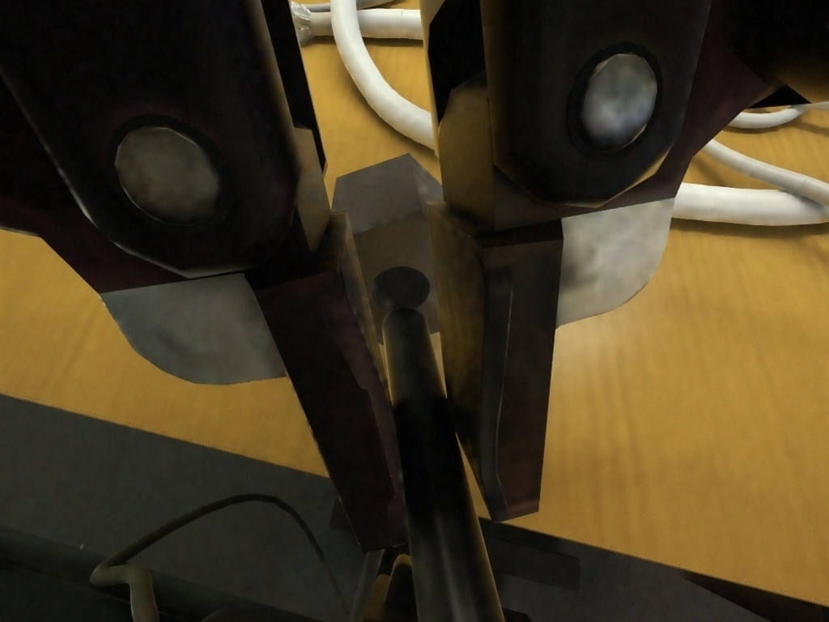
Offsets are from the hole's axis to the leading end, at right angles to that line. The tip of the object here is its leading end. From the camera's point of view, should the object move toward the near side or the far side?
Toward the near side.
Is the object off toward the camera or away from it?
away
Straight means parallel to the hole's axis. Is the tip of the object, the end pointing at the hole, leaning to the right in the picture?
No
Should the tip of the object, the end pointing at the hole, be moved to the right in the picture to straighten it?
Yes
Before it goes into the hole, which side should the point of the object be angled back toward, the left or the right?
It should be angled back toward the right.
